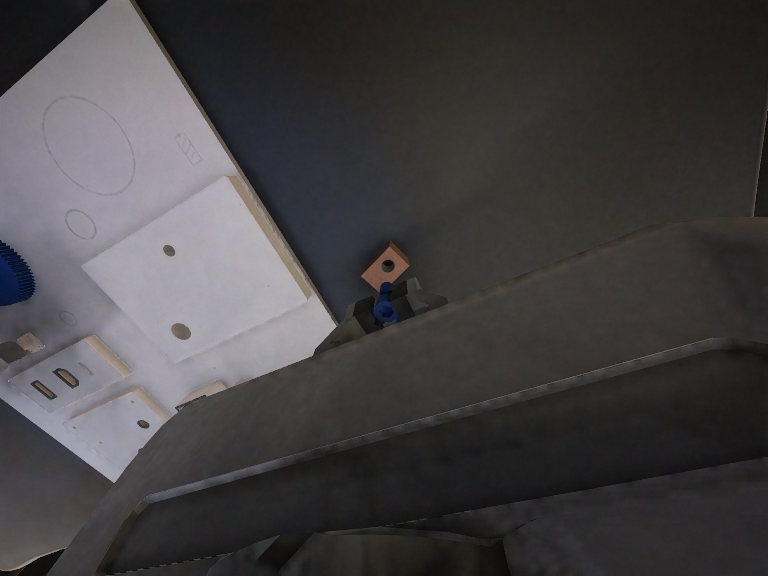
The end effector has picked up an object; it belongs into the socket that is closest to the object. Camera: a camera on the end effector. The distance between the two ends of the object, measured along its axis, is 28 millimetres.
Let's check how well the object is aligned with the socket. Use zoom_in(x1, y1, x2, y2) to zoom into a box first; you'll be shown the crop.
zoom_in(340, 230, 440, 330)
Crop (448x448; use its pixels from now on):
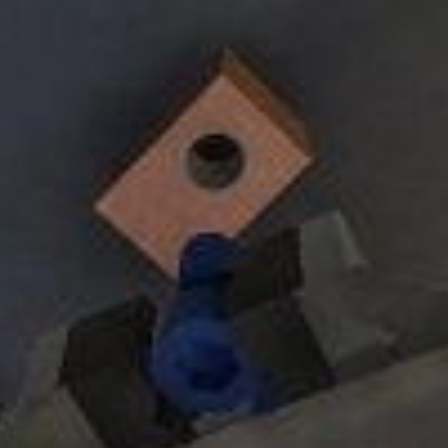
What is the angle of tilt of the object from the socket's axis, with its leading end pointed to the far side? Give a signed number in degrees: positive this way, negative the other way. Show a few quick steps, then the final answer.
Leading end at (210, 257)
20 mm back along its center line: (205, 333)
If it were straight, that would be at (207, 317)
The difference has a component of 16.3 px to the far side
At about 7.53 px/mm, that's 16.3 / 7.53 = 2.2 mm
Its back end leans asin(2.2 / 20) = 6° that way, so its leading end points to the near side
Answer: -6
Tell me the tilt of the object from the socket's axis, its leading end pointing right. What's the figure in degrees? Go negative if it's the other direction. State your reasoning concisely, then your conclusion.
Leading end at (210, 257)
20 mm back along its center line: (205, 333)
If it were straight, that would be at (207, 317)
The difference has a component of 1.0 px left
At about 8.27 px/mm, that's 1.0 / 8.27 = 0.1 mm
Its back end leans asin(0.1 / 20) = 0° that way
Answer: 0
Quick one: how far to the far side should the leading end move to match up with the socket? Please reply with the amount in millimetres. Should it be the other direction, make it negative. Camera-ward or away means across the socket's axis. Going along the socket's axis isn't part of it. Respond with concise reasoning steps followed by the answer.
Leading end at (210, 257), socket at (214, 162)
Gap along the axis ≈ 35.6 mm
Pushed straight in, it lands at (213, 181)
Its miss has a component of 19.0 px to the far side
Scale that way ≈ 5.74 px/mm
Offset = 19.0 / 5.74 = 3.3 mm
Answer: -3.3
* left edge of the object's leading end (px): (179, 255)
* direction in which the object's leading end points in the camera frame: [0.04, -0.46, 0.89]
